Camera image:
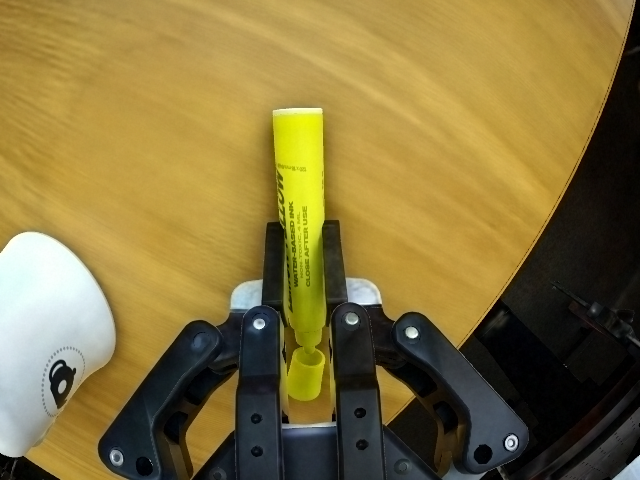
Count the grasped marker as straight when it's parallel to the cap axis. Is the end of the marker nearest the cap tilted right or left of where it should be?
right
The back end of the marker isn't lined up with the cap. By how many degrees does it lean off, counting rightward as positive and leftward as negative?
-11°
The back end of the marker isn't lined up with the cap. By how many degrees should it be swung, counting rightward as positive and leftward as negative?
+11°
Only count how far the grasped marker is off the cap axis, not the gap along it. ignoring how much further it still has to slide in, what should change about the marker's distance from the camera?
make it closer
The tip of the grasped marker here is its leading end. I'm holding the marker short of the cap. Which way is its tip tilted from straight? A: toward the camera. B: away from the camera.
B
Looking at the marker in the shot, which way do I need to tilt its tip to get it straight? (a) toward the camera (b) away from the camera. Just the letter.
a
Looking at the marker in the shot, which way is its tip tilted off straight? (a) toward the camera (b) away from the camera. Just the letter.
b
